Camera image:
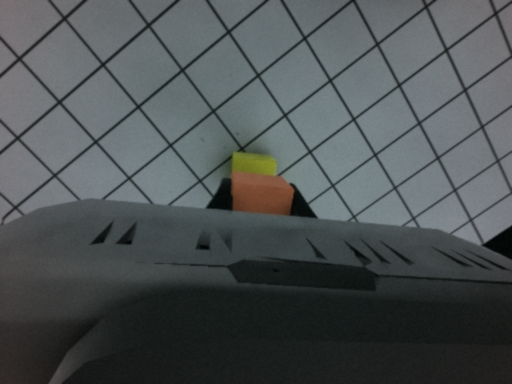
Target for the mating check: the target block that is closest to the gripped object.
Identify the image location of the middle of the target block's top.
(252,181)
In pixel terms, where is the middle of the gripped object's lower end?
(254,197)
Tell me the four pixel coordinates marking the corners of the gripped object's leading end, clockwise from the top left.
(231,170), (282,176), (275,222), (226,218)
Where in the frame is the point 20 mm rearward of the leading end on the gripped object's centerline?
(257,206)
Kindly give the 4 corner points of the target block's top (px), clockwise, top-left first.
(232,156), (277,161), (271,204), (228,201)
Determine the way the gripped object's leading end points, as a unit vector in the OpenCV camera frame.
[-0.11, -0.27, 0.96]
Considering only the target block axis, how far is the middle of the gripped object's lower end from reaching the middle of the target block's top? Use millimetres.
Unclear when looking along the axis: about 11 to 33 mm. A look from the side would help.
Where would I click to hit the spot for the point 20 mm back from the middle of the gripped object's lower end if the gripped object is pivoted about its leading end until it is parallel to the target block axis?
(256,206)
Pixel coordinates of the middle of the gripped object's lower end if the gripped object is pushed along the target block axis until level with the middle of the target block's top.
(251,187)
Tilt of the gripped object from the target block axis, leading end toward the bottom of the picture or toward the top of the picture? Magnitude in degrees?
0°
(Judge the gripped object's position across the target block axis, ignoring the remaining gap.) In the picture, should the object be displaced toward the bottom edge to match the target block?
No
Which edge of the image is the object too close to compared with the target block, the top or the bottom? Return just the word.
bottom
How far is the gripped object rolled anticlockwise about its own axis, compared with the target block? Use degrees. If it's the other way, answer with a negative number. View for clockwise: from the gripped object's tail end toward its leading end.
-1
